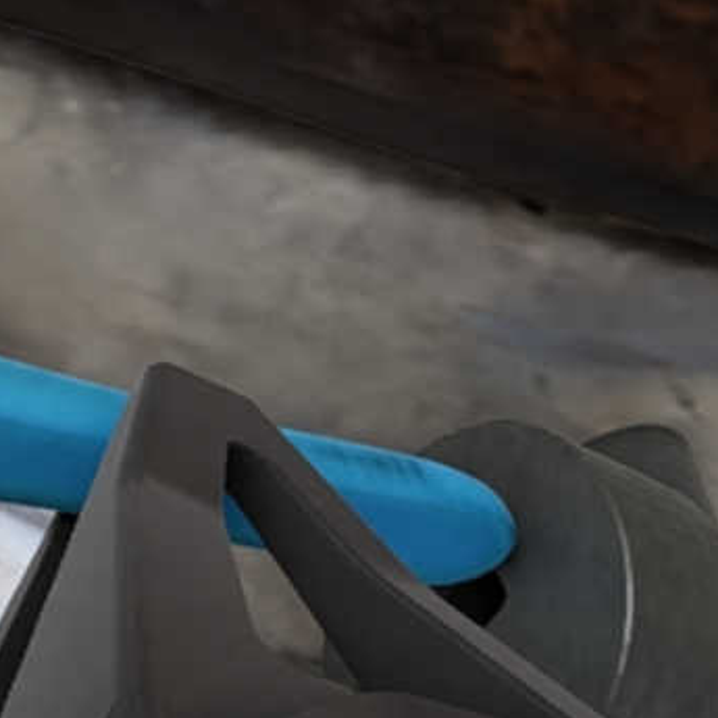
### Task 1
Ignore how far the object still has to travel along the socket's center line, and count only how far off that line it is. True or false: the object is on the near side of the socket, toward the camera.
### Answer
True
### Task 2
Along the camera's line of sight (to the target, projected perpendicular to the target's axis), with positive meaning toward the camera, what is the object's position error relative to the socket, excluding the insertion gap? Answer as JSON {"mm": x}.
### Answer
{"mm": 3.4}
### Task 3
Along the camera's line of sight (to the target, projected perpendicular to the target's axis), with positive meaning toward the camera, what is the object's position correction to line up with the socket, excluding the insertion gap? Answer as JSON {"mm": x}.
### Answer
{"mm": -3.4}
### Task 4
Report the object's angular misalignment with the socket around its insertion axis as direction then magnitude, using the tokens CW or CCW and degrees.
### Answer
CW 4
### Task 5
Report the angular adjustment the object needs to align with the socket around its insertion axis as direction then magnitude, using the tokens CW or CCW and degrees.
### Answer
CCW 4
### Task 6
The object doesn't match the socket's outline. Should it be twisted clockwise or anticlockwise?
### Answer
anticlockwise
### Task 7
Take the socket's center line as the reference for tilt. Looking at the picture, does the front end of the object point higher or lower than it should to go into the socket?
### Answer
higher
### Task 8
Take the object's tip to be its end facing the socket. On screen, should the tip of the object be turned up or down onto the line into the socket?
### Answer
down
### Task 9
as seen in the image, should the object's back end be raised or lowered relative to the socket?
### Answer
it should be raised.
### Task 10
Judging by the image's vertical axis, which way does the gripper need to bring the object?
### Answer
Down
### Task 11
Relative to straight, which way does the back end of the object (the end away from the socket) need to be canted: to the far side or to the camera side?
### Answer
Far side
